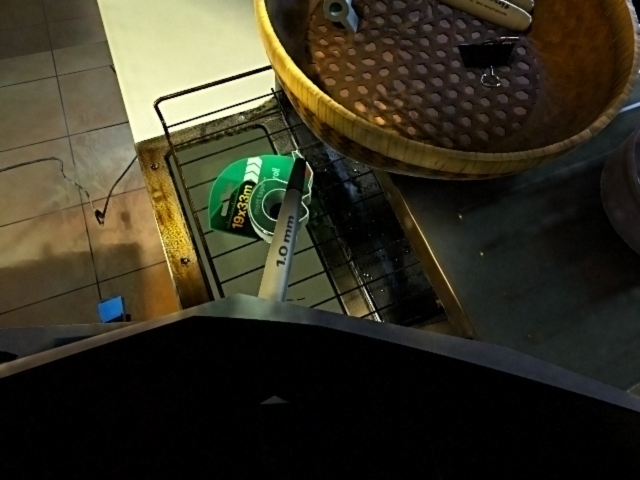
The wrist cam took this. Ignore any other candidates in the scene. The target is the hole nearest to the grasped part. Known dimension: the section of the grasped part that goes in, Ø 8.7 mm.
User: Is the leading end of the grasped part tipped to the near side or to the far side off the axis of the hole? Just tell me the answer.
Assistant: Far side
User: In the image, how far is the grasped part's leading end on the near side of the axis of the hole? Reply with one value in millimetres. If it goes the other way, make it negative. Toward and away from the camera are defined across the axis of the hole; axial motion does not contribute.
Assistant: -0.3
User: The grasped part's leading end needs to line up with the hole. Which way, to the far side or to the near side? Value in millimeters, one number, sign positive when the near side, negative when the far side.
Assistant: 0.3
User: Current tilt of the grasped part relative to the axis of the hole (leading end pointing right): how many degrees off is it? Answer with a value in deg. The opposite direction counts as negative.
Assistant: -1
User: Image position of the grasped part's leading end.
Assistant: (300, 161)
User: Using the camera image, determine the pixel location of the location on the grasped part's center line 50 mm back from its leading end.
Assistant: (286, 231)
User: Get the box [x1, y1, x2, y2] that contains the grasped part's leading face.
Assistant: [294, 157, 306, 165]
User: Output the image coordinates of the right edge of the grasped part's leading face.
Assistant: (306, 162)
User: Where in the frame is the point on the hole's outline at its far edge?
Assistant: (334, 15)
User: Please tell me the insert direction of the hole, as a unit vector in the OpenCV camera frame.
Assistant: [0.18, -0.92, 0.35]
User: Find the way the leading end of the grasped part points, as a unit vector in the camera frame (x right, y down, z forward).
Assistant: [0.12, -0.85, 0.50]
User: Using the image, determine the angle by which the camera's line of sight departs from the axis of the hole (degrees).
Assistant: 36 deg
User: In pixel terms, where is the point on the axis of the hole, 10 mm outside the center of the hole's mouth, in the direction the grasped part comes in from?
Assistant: (333, 18)
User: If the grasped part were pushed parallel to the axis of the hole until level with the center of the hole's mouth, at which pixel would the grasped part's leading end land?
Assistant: (336, 9)
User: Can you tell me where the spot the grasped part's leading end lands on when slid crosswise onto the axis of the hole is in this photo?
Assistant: (300, 160)
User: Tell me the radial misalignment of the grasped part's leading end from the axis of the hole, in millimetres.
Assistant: 0.6 mm
